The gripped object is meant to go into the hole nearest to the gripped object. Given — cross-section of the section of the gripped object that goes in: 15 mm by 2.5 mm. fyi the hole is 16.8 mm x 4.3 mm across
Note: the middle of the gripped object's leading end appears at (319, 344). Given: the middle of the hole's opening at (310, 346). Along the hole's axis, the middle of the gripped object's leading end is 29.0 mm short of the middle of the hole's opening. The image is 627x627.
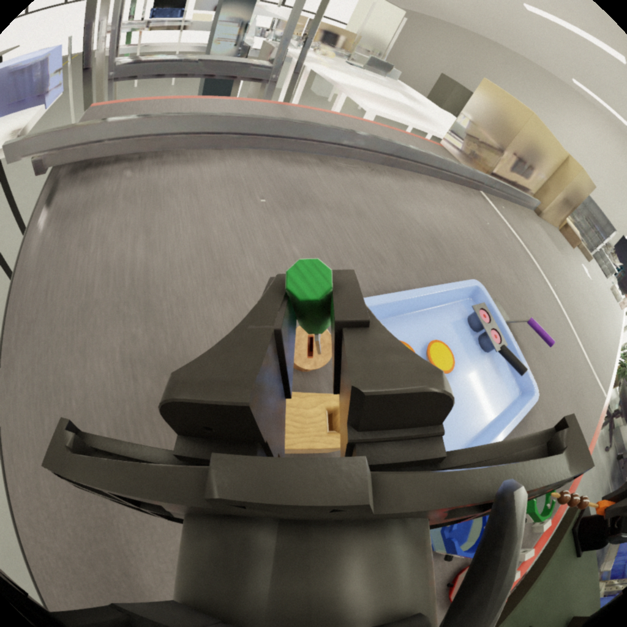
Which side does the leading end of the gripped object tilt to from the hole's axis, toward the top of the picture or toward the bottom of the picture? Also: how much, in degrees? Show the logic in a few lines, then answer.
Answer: Leading end at (319, 344)
50 mm back along its center line: (316, 329)
If it were straight, that would be at (318, 351)
The difference has a component of 22.6 px toward the top of the picture
At about 1.72 px/mm, that's 22.6 / 1.72 = 13.1 mm
Its tail end leans asin(13.1 / 50) = 15° that way, so its leading end points toward the bottom of the picture
Answer: Down, 15 deg

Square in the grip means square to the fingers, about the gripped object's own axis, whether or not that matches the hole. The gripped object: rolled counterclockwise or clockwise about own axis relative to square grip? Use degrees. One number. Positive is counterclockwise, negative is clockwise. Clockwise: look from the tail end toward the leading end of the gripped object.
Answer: 0

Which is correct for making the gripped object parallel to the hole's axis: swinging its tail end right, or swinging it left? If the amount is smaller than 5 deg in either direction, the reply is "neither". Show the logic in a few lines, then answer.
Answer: Leading end at (319, 344)
50 mm back along its center line: (316, 329)
If it were straight, that would be at (318, 351)
The difference has a component of 1.6 px left
At about 1.73 px/mm, that's 1.6 / 1.73 = 0.9 mm
Its tail end leans asin(0.9 / 50) = 1° that way, so its leading end points right
Answer: neither

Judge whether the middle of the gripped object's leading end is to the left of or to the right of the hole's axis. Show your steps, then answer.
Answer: Leading end at (319, 344), hole at (310, 346)
Gap along the axis ≈ 29.0 mm
Pushed straight in, it lands at (319, 341)
Its miss has a component of 9.2 px right
Scale that way ≈ 1.18 px/mm
Offset = 9.2 / 1.18 = 7.8 mm
Answer: Right

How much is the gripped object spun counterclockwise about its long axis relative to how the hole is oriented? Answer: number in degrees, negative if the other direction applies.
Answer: 3

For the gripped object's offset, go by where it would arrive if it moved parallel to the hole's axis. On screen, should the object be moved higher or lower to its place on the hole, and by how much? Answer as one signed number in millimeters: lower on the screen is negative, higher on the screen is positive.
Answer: -4.4 mm

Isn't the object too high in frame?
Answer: Yes
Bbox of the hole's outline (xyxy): [307, 336, 313, 356]
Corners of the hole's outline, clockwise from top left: (308, 336), (313, 336), (312, 356), (307, 356)
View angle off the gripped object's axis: 10 deg
